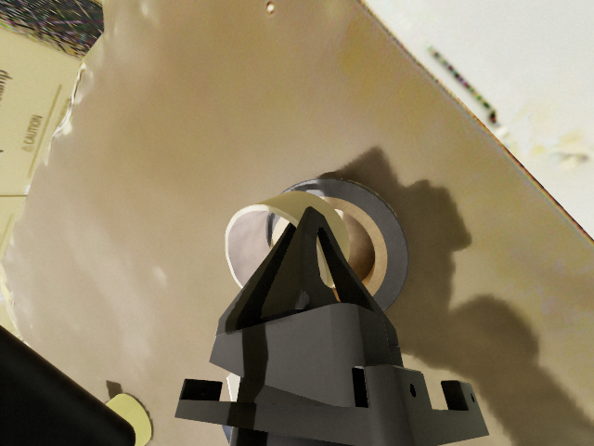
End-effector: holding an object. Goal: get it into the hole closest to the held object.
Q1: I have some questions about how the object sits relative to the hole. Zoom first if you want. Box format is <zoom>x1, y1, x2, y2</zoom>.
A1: <zoom>190, 90, 430, 330</zoom>
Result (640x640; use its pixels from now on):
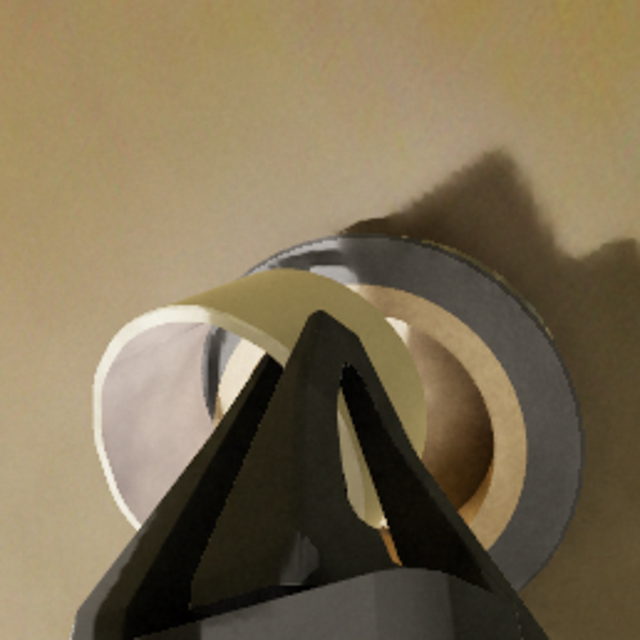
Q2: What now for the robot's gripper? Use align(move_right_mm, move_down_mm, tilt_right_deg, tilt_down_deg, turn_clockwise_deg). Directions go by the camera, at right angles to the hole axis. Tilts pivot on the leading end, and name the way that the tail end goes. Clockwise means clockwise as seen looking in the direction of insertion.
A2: align(15.9, 17.1, 10, -9, 0)
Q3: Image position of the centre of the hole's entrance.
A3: x=356, y=443
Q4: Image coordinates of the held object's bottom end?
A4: x=298, y=399
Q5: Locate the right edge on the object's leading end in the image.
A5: x=428, y=421
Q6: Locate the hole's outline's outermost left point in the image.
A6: x=237, y=430
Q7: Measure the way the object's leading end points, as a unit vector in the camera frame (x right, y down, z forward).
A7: [0.50, -0.30, 0.81]
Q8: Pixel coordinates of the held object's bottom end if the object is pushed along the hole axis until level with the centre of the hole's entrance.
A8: x=311, y=390
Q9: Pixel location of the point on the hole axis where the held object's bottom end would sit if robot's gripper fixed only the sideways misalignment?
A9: x=346, y=456
